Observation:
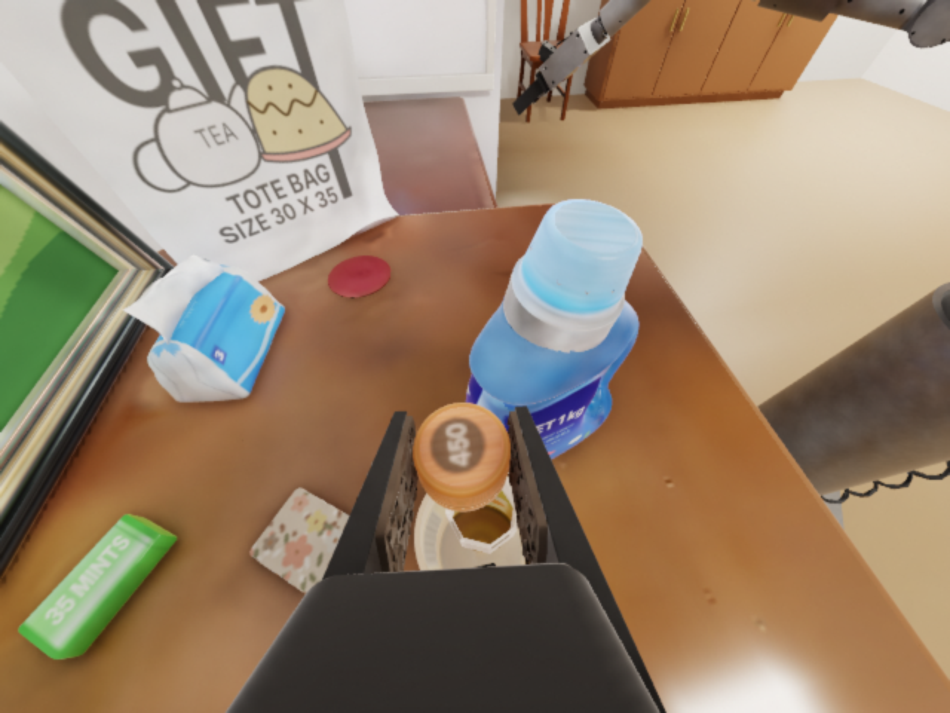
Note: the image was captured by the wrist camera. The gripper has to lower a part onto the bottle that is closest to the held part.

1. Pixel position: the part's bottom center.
[463, 463]
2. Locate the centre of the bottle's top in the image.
[483, 505]
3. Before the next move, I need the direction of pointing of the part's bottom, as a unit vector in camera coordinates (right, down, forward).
[0.01, 0.59, 0.80]
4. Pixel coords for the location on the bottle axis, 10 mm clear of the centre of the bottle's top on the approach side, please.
[483, 498]
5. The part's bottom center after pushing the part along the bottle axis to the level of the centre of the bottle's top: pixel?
[464, 467]
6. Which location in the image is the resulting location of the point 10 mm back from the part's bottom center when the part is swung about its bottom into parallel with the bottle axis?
[462, 454]
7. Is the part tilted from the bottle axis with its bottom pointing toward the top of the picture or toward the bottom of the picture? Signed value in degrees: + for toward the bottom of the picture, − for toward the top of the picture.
1
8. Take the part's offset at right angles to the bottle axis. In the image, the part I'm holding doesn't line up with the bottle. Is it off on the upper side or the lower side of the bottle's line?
upper
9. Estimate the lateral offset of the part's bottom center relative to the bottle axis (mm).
14.7 mm
